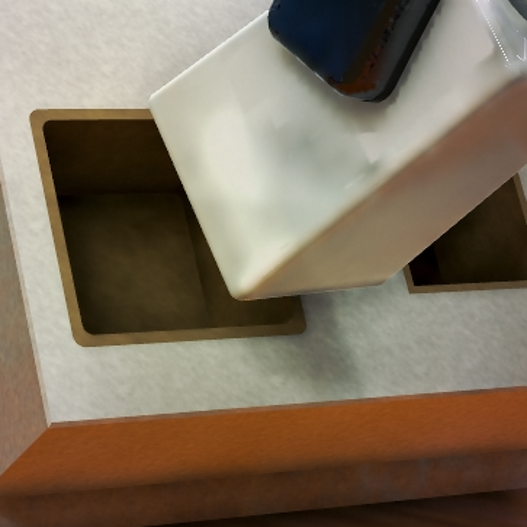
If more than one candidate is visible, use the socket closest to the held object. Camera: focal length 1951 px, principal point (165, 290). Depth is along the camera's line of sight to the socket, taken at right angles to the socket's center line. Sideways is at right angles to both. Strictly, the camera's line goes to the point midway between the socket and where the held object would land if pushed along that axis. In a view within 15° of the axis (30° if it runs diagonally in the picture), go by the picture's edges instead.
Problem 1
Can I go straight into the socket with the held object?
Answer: No. Swing the held object's tail end 6° to the left and 17° toward the viewer, pivoting on its leading end. Roll it 10° clockwise, as seen from its tail end. Shift the held object 8.0 mm to the left and 8.6 mm toward the viewer. Then push it straight in.
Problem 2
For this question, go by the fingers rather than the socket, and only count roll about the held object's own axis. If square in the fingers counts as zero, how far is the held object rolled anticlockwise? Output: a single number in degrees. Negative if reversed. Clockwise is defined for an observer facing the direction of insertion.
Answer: 9
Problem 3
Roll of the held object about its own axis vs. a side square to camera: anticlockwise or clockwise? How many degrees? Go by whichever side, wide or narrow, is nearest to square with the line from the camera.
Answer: 23° clockwise
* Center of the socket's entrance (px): (169, 222)
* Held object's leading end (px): (264, 196)
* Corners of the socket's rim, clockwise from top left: (40, 119), (246, 118), (295, 323), (84, 335)
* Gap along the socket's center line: 10.5 mm
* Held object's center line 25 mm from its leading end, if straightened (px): (337, 121)
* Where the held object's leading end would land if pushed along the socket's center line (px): (236, 224)
